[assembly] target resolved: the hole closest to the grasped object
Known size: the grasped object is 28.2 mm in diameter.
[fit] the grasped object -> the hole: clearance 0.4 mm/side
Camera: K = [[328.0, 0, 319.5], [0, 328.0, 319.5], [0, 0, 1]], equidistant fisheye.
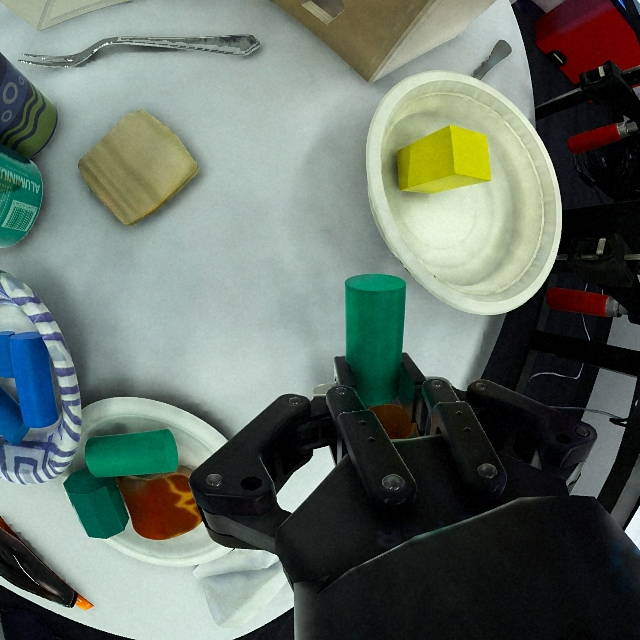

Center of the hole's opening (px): (387, 421)
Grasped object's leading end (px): (372, 390)
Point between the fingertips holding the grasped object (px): (369, 369)
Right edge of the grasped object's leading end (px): (398, 391)
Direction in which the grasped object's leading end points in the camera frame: [0.04, 0.92, 0.39]
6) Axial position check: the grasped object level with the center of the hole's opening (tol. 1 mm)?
No
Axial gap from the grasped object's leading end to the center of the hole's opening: 15.3 mm
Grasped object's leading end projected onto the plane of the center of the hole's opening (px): (370, 412)
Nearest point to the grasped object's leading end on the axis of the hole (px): (390, 399)
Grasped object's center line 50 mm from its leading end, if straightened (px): (376, 301)
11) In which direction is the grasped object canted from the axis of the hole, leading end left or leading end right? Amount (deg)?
Right, 0.7°
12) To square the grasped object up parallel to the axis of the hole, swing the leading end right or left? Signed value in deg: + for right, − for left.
-0.7
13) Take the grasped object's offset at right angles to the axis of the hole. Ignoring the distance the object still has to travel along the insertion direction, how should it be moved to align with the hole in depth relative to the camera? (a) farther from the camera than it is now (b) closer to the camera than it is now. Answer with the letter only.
b
